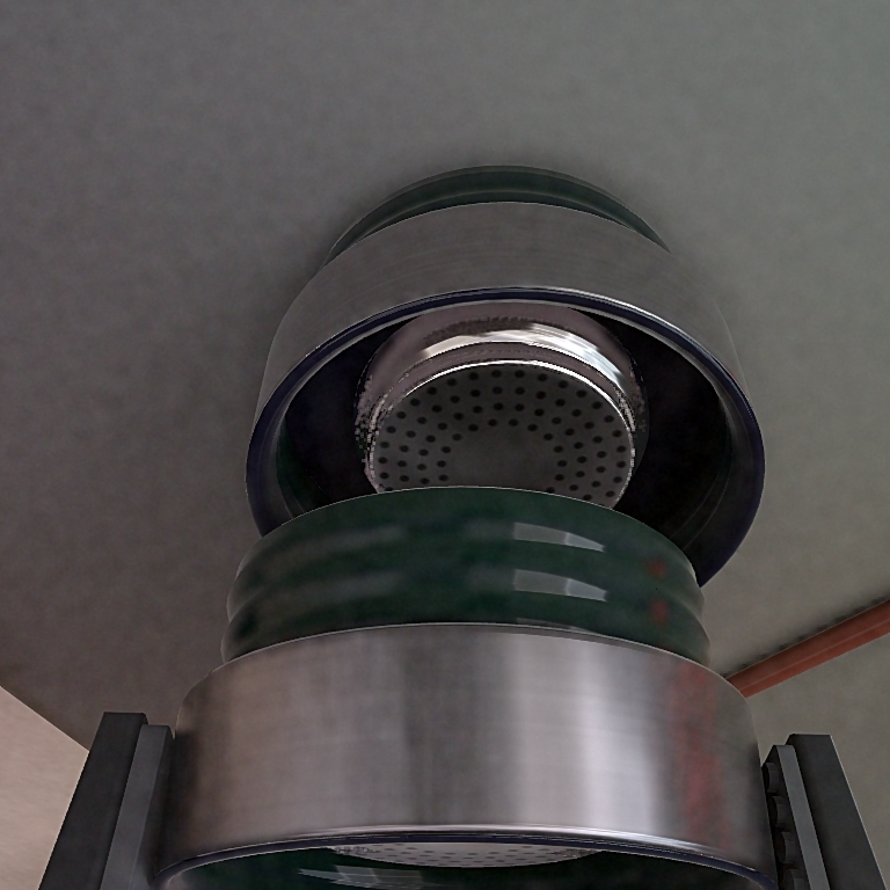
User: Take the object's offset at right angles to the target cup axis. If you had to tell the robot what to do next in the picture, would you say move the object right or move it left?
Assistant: I'd say move it right.
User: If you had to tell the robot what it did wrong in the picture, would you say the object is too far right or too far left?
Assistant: I'd say it's too far left.
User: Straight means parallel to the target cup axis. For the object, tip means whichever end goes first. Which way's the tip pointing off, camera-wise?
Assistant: Toward the camera.
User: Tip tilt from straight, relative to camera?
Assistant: 15° toward the camera.
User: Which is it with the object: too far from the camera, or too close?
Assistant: Too far from the camera, 7.9 mm.
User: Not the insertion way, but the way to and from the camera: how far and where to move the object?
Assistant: 7.9 mm closer to the camera
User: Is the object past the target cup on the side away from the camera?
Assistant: Yes
